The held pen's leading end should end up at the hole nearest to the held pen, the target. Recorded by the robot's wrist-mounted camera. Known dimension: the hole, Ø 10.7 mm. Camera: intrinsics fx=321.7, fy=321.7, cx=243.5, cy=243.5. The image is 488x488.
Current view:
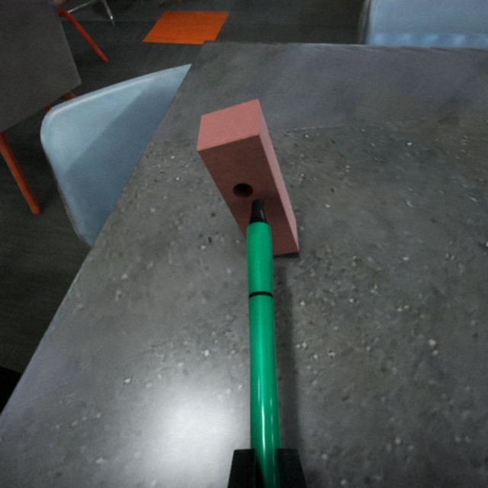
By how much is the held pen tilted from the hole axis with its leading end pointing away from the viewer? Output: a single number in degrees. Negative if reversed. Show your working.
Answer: Leading end at [257, 202]
50 mm back along its center line: [260, 289]
If it were straight, that would be at [259, 289]
The difference has a component of 0.9 px away from the viewer
At about 1.07 px/mm, that's 0.9 / 1.07 = 0.8 mm
Its back end leans asin(0.8 / 50) = 1° that way, so its leading end points toward the viewer
=> -1
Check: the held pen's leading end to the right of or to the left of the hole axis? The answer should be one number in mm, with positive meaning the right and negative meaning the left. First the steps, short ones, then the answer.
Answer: Leading end at [257, 202], hole at [242, 190]
Gap along the axis ≈ 5.4 mm
Pushed straight in, it lands at [257, 194]
Its miss has a component of 14.8 px to the right
Scale that way ≈ 1.91 px/mm
Offset = 14.8 / 1.91 = 7.7 mm
=> 7.7
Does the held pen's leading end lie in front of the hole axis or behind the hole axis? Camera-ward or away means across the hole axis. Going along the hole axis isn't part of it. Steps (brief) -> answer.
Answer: Leading end at [257, 202], hole at [242, 190]
Gap along the axis ≈ 5.4 mm
Pushed straight in, it lands at [257, 194]
Its miss has a component of 3.9 px away from the viewer
Scale that way ≈ 1.35 px/mm
Offset = 3.9 / 1.35 = 2.9 mm
=> behind
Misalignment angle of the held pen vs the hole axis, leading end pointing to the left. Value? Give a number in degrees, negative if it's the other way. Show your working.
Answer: Leading end at [257, 202]
50 mm back along its center line: [260, 289]
If it were straight, that would be at [259, 289]
The difference has a component of 1.2 px to the right
At about 2.33 px/mm, that's 1.2 / 2.33 = 0.5 mm
Its back end leans asin(0.5 / 50) = 1° that way, so its leading end points to the left
=> 1
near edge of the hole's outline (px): [242, 183]
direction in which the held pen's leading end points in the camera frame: [0.00, -0.83, 0.56]
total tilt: 1°
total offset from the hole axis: 8.2 mm
